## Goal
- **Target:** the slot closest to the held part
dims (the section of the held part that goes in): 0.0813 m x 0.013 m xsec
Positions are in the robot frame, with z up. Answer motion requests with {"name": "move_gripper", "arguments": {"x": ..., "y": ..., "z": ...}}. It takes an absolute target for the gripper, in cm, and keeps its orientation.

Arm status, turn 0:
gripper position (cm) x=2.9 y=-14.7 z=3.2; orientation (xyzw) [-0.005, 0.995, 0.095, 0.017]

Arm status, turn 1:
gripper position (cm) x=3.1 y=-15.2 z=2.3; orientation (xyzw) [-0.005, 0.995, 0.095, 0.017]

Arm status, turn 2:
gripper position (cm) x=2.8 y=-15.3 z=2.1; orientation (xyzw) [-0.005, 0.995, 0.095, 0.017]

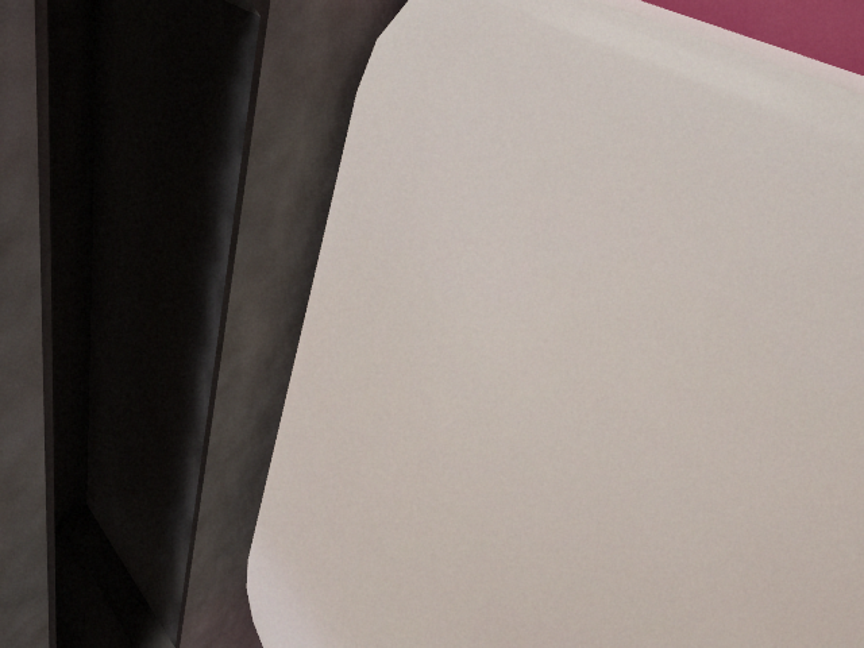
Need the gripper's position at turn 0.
x=2.9 y=-14.7 z=3.2
